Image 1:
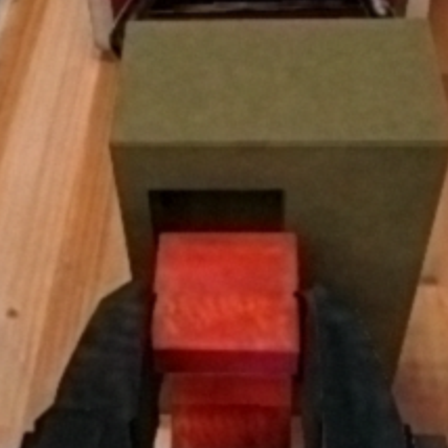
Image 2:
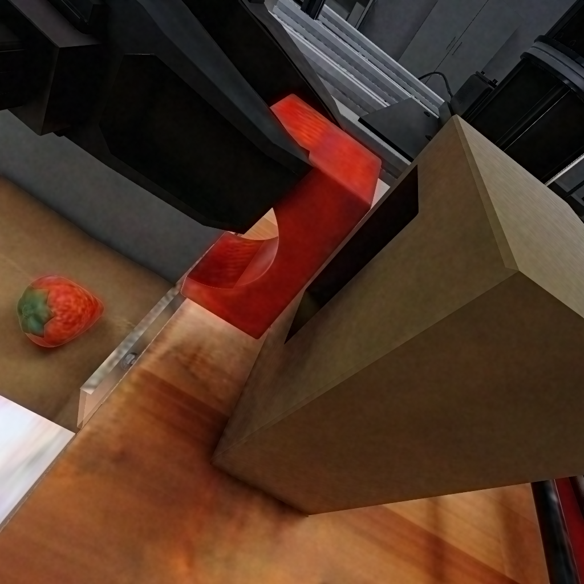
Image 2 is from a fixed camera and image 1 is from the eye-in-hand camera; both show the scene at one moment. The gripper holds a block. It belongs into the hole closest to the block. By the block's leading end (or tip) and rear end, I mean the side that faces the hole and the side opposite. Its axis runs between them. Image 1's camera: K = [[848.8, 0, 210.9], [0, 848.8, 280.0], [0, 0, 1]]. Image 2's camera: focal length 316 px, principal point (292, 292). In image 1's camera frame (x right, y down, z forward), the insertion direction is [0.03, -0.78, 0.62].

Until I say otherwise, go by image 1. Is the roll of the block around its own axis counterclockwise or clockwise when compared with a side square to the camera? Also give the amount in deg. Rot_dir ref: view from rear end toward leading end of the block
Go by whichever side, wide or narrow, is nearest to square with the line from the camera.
2° counterclockwise
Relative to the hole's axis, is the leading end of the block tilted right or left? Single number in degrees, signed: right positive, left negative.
1
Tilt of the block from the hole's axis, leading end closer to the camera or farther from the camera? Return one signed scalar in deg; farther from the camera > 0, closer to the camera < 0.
0
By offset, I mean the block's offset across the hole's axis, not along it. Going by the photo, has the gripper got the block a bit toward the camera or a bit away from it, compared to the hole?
A bit away from the camera, 2.8 mm.
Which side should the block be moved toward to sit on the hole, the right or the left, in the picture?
left
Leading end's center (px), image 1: (231, 315)
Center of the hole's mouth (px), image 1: (220, 280)
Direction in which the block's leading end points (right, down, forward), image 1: [0.04, -0.79, 0.62]
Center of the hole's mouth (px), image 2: (343, 264)
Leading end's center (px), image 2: (314, 260)
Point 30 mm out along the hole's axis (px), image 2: (259, 208)
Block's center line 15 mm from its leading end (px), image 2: (272, 233)
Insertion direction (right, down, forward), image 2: [0.84, 0.53, 0.15]
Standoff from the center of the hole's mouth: 8.2 mm
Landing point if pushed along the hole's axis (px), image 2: (336, 275)
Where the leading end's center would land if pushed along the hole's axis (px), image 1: (231, 287)
